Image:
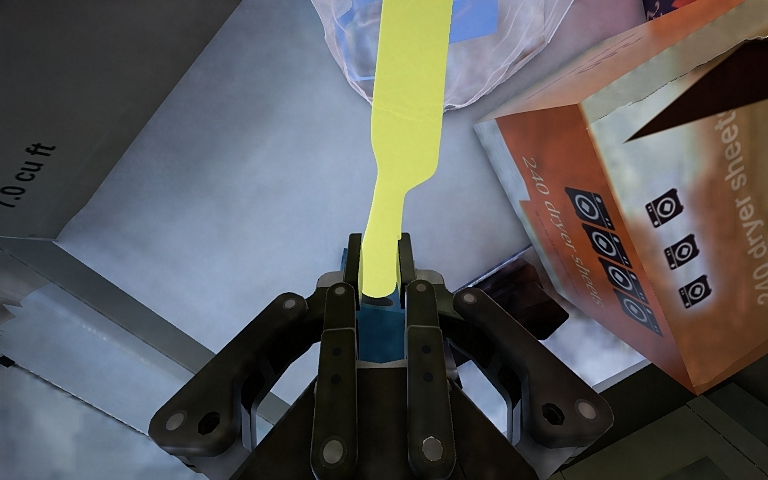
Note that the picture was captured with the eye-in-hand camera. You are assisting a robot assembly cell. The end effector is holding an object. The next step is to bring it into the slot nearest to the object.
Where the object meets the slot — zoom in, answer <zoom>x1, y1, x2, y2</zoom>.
<zoom>280, 170, 440, 330</zoom>
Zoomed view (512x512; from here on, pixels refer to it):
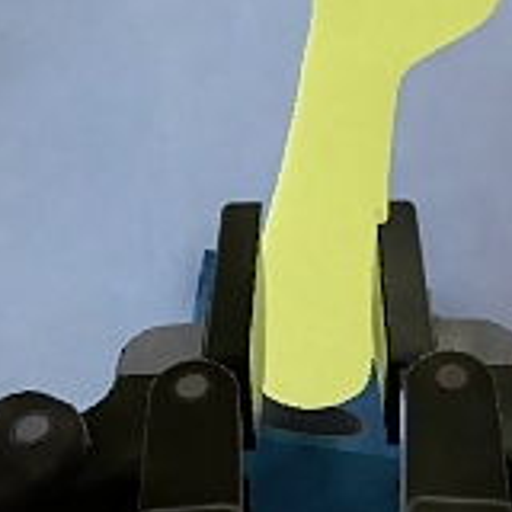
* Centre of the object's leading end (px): (306, 403)
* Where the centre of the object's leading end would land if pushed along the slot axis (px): (304, 412)
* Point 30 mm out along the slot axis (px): (325, 284)
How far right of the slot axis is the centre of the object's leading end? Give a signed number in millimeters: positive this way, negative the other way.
2.0
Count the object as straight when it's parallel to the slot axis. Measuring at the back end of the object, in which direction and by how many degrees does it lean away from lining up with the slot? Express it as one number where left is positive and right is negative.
+2°
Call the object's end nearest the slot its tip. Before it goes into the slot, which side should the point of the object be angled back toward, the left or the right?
It should be angled back toward the left.
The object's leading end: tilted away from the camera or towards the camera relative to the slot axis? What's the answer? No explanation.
Away
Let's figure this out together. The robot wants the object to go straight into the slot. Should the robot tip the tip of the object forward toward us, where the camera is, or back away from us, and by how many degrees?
Forward toward us, 28 degrees.
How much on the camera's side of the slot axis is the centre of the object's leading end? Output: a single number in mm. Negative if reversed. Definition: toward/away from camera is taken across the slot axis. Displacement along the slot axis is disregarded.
-1.8
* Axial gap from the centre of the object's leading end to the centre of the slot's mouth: 2.3 mm
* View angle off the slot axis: 59°
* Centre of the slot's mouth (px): (294, 414)
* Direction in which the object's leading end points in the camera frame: [-0.11, 0.67, 0.74]
